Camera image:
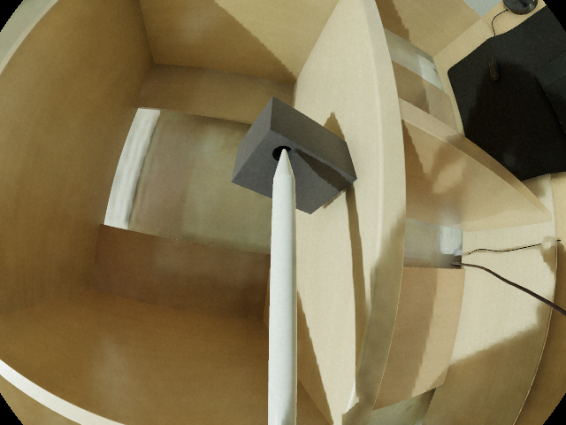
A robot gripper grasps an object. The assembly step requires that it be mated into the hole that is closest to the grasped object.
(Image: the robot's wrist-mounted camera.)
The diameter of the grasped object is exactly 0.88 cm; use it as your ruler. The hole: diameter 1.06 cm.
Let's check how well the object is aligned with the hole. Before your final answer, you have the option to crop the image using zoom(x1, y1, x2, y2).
zoom(230, 120, 350, 240)
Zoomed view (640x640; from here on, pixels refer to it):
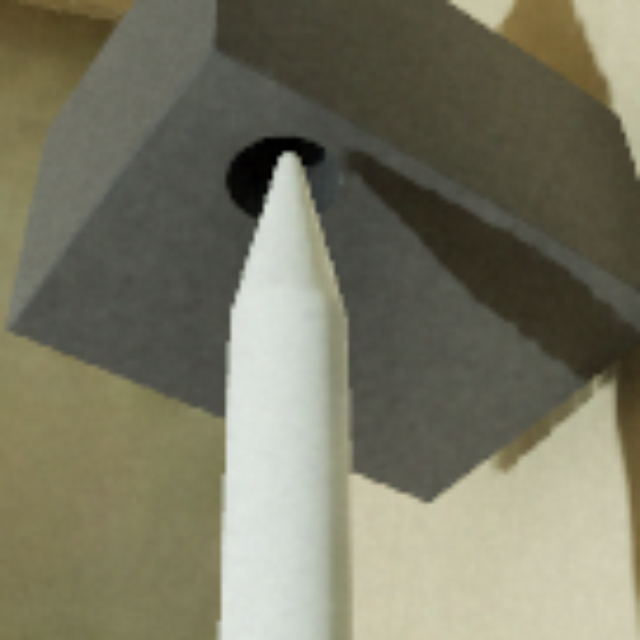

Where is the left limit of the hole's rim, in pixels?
(225, 181)

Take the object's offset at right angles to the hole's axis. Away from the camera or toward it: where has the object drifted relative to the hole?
Toward it

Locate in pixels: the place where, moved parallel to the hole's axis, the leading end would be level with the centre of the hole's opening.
(289, 117)

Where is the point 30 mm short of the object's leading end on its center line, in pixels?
(287, 472)

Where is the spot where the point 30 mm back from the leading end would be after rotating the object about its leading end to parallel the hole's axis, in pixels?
(290, 440)

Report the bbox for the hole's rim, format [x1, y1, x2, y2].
[226, 135, 342, 224]

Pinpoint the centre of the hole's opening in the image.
(283, 181)

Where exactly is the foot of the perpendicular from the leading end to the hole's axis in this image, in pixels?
(283, 221)

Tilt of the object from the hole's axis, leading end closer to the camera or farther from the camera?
Closer

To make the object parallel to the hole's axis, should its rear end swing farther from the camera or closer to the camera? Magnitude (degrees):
Closer, 8 deg

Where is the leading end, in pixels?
(289, 157)

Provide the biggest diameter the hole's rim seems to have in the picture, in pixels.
116 px

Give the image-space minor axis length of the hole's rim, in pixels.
88 px

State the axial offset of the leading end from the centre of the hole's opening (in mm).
5.5 mm

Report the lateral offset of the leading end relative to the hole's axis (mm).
7.4 mm
